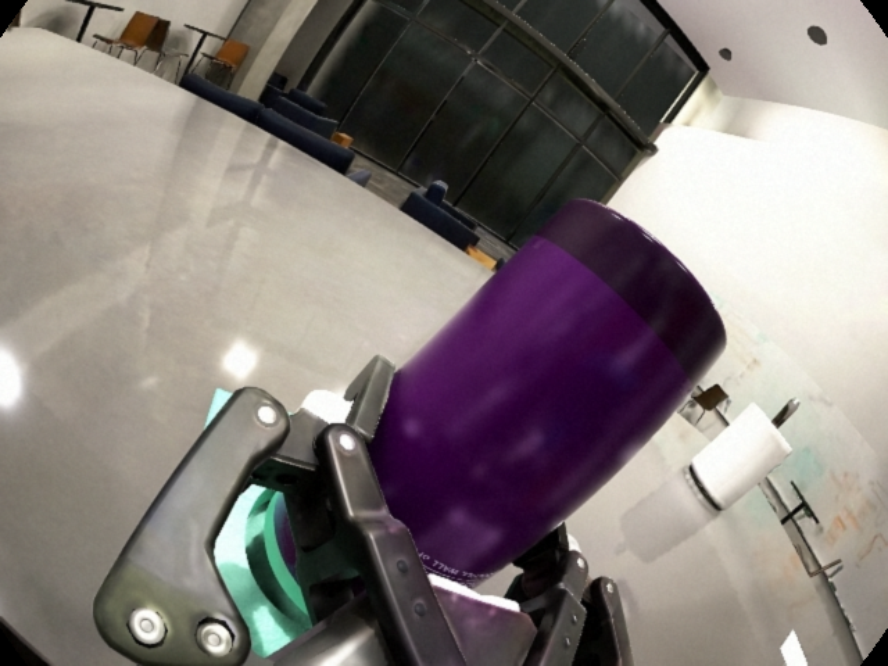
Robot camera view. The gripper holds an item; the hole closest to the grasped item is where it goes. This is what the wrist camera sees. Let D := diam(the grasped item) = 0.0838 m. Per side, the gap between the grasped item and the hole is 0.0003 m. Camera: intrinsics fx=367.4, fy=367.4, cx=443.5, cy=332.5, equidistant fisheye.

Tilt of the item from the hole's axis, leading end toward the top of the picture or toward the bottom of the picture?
Down
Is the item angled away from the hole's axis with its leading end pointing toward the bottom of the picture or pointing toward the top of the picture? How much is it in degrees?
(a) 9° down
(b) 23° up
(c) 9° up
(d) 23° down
a
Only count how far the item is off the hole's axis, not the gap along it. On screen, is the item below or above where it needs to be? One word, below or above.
below
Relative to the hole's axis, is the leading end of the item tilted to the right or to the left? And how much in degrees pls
Left, 8°
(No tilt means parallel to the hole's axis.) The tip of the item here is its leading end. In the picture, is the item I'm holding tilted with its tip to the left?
Yes
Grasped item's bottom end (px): (351, 551)
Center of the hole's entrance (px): (335, 548)
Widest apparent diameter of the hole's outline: 183 px
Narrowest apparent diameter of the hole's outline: 150 px
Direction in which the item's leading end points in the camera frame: [-0.66, 0.72, 0.23]
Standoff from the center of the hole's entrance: 9.0 mm
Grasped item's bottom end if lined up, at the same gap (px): (342, 542)
